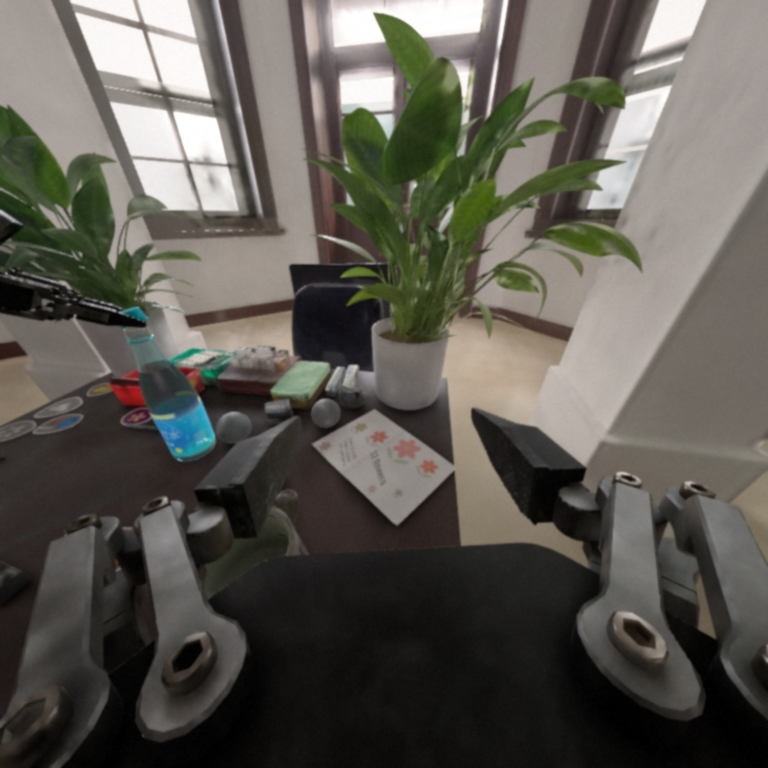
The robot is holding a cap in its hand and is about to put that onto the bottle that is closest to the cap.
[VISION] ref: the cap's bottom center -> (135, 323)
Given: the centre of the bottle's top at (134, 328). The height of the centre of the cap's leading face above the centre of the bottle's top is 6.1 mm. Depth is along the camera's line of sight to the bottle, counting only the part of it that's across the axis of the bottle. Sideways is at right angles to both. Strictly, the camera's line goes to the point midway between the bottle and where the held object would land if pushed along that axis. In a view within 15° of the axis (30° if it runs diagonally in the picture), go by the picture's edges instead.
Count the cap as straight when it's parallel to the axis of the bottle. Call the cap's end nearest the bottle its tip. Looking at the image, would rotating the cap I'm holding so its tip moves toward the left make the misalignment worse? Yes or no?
No
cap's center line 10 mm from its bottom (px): (129, 316)
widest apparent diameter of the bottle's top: 23 px
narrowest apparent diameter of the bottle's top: 5 px
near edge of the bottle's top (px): (135, 330)
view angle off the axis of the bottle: 75°
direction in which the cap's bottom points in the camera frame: [0.21, 0.79, 0.57]
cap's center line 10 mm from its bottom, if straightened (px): (131, 316)
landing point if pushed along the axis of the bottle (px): (137, 327)
